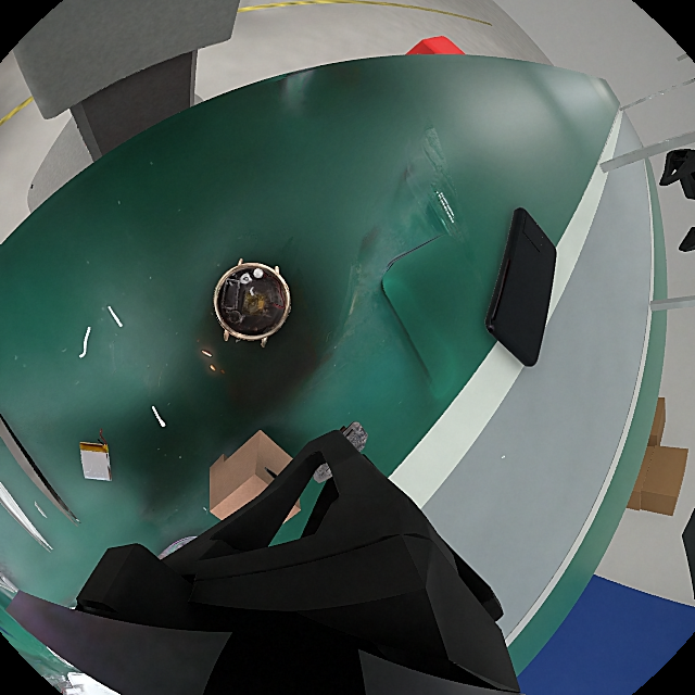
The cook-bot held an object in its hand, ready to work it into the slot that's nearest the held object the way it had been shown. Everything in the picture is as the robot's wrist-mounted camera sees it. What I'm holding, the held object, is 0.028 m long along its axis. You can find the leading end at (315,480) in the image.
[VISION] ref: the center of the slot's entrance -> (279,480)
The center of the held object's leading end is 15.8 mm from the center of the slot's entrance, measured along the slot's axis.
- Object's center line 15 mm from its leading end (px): (340,452)
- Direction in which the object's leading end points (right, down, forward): [-0.67, 0.70, -0.25]
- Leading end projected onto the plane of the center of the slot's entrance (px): (286,502)
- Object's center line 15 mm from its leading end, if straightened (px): (343,456)
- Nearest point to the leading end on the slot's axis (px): (305,458)

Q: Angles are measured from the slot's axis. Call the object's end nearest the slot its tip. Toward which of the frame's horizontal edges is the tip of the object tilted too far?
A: Toward the bottom edge

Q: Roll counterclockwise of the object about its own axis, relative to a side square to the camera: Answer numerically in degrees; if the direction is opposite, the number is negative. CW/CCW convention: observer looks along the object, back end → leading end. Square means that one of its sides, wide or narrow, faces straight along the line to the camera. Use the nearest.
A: 30

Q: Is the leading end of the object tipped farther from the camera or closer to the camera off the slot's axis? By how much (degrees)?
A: 11° closer

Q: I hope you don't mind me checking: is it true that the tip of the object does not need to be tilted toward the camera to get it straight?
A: Yes

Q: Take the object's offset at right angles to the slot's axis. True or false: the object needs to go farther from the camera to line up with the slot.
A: True

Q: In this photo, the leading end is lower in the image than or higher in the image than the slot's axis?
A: Lower

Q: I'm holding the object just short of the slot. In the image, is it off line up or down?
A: down
